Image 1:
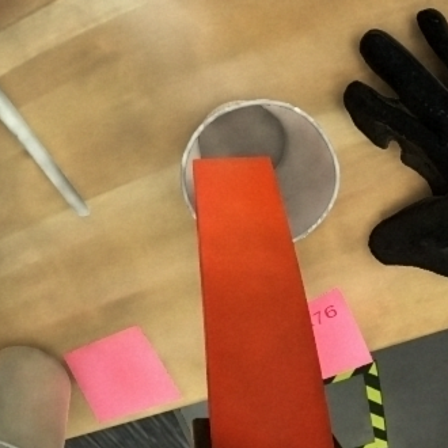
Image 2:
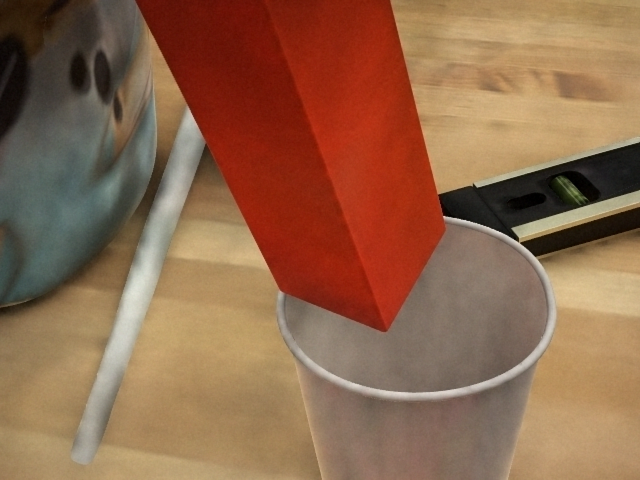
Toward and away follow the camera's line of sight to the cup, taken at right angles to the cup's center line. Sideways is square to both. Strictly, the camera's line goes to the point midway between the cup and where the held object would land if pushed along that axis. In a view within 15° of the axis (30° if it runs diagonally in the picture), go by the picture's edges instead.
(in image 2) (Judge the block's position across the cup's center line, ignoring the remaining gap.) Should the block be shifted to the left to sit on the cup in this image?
No
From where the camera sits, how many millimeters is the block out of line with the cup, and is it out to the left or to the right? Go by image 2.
15 mm, to the left
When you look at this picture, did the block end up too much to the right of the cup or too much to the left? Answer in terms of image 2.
left
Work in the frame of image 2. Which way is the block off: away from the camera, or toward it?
away
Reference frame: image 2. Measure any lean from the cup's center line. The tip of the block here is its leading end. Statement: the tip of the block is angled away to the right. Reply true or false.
true
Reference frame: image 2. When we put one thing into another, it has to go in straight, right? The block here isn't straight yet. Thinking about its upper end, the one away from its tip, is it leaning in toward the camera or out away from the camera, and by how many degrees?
In toward the camera, 17.8 degrees.
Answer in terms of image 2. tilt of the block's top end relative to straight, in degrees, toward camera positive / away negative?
+17.8°
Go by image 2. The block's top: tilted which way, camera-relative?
Toward the camera.
